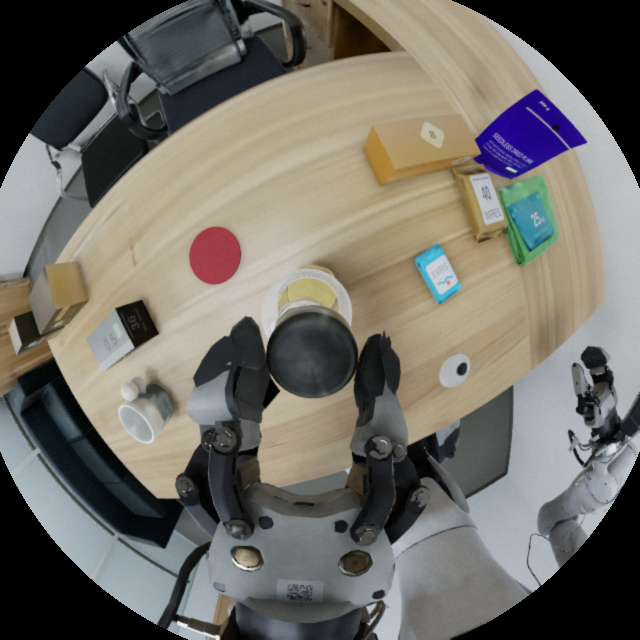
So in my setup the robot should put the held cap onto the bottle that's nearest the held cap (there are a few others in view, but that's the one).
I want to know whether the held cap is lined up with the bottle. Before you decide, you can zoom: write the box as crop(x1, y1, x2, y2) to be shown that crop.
crop(230, 260, 370, 400)
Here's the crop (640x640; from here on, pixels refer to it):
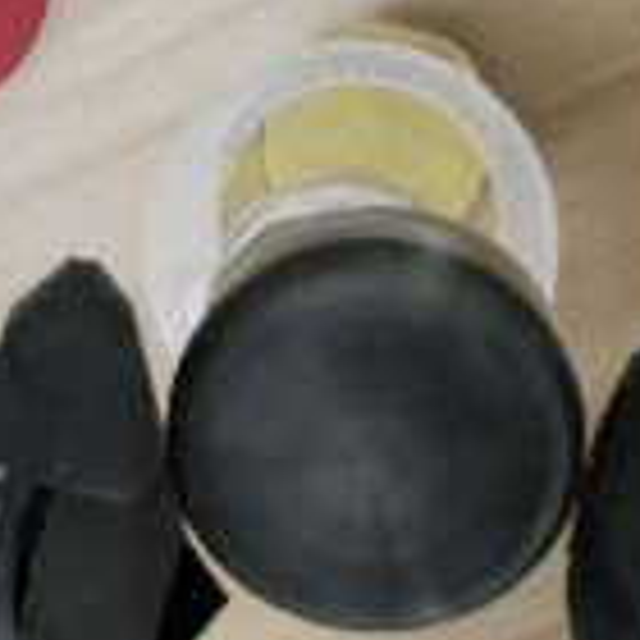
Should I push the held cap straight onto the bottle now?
Not yet. Shift the held cap 5.8 mm left and 1.9 mm farther from the camera. Then push it straight on.
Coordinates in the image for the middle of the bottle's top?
[336, 347]
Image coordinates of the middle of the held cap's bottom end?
[380, 390]
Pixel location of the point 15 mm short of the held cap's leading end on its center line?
[375, 446]
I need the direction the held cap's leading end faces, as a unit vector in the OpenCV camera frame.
[0.01, -0.26, 0.97]
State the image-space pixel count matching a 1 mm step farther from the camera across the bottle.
7.5
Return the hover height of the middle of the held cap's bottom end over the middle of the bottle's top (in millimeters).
18.3 mm
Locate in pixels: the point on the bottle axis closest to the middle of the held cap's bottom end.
[326, 399]
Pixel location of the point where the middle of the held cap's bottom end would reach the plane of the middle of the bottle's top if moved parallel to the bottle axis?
[384, 339]
